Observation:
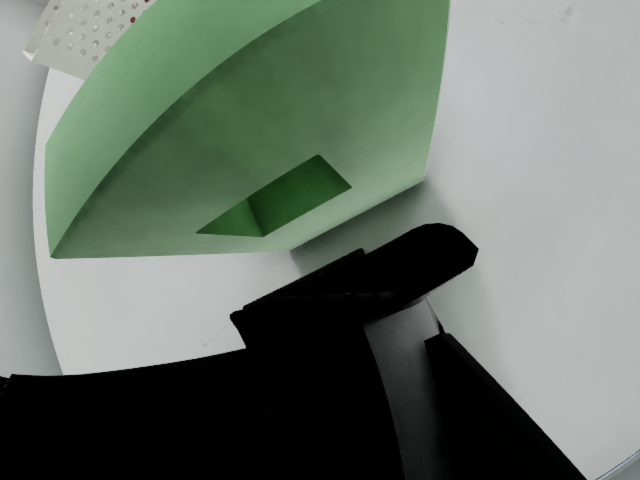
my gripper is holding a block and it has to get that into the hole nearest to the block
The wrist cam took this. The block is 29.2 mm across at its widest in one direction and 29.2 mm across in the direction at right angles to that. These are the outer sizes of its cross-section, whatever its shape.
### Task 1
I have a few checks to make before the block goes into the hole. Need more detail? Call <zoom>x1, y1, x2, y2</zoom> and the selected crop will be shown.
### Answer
<zoom>130, 100, 410, 380</zoom>
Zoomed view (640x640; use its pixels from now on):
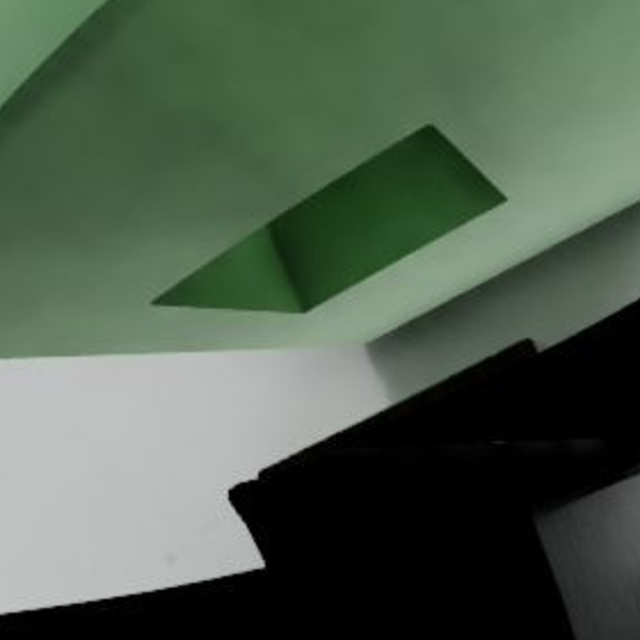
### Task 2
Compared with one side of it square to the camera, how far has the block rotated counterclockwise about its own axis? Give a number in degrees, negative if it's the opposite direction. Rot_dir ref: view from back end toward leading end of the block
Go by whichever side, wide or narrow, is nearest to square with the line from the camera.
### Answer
14
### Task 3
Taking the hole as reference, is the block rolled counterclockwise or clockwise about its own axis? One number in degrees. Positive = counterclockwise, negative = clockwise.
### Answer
-5
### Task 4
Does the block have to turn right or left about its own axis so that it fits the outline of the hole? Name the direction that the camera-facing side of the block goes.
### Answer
left
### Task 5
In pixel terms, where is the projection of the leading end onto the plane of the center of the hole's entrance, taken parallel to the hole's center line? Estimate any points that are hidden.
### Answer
x=359, y=264
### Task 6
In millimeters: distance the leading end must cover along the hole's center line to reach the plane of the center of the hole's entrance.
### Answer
17 mm
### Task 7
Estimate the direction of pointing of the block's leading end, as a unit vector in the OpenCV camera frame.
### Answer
[-0.44, -0.89, 0.15]
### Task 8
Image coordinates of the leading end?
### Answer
x=421, y=399
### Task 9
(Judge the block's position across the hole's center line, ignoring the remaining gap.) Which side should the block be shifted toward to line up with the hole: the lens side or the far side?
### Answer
the lens side
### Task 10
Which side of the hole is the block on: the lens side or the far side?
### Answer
the far side
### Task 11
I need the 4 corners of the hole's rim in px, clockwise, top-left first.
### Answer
x=147, y=304, x=430, y=122, x=508, y=199, x=304, y=313
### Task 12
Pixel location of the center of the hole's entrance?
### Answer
x=349, y=243
